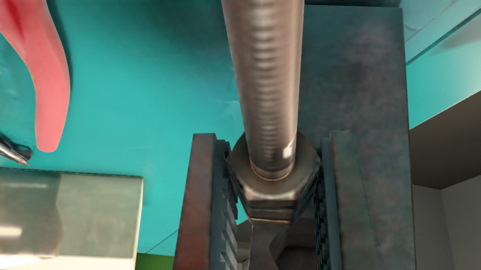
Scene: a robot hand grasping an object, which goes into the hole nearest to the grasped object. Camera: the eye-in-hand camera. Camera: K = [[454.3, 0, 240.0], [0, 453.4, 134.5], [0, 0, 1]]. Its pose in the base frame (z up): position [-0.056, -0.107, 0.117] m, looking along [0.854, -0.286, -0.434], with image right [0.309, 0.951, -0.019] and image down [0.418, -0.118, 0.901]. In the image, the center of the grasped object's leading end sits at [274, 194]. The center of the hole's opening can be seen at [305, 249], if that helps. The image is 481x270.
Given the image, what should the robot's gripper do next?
Shift the object 8.1 mm to the right and 8.8 mm toward the bottom of the picture. Then slide it straight in.

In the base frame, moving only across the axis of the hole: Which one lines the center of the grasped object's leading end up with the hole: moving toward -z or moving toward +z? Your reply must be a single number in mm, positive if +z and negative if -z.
8.6

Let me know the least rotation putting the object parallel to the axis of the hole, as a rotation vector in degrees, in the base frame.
[0, -1, 0]

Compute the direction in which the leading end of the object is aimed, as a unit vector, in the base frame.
[0.97, -0.23, -0.01]

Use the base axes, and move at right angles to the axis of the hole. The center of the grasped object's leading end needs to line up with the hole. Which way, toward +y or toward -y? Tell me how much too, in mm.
8.0 mm +y

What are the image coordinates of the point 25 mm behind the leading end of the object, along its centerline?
[272, 155]

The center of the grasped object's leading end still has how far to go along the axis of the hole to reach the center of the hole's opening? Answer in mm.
Can't tell exactly when looking along the axis: about 21 to 35 mm. A look from the side would help.

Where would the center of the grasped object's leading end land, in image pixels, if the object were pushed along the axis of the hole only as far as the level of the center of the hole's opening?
[275, 219]

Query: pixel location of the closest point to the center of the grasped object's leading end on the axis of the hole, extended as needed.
[310, 229]

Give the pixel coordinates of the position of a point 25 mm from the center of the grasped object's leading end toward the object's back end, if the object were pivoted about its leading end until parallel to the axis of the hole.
[273, 153]
